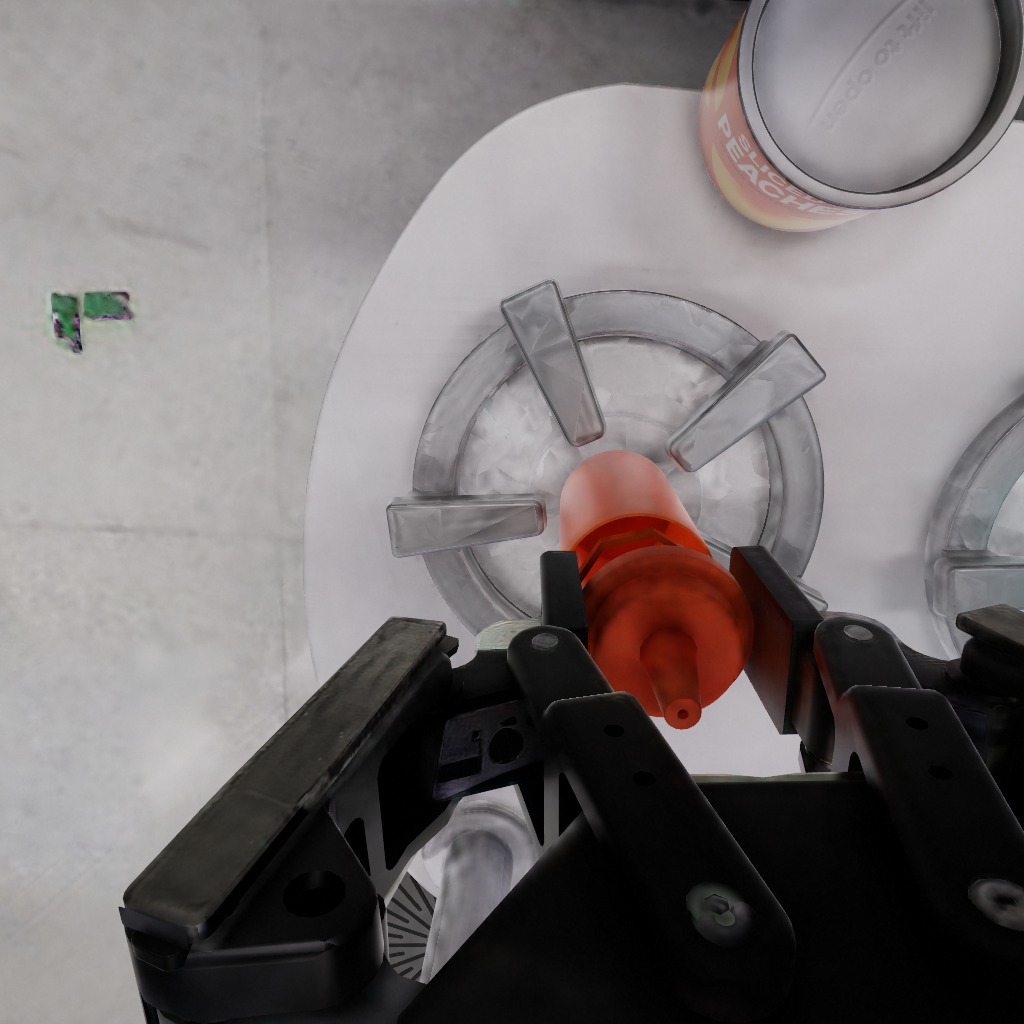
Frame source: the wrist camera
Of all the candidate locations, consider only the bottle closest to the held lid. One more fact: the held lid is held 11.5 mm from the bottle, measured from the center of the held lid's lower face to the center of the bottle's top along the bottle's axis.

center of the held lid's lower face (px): (659, 625)
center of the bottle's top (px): (640, 597)
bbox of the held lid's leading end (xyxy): [571, 543, 747, 702]
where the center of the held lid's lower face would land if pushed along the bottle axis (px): (652, 605)
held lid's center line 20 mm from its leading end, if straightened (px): (673, 667)
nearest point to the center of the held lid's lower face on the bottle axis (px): (646, 617)
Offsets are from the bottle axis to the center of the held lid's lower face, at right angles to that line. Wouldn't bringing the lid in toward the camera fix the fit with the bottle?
Yes
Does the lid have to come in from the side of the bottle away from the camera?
Yes
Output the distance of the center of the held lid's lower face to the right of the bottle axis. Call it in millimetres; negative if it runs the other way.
+1.9
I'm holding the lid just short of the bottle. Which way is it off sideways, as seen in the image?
Right.
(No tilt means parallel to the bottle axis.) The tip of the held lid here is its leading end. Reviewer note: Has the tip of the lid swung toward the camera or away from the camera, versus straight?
The tip has swung 5° toward the camera.
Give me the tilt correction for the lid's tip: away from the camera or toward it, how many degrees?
Away from the camera, 5°
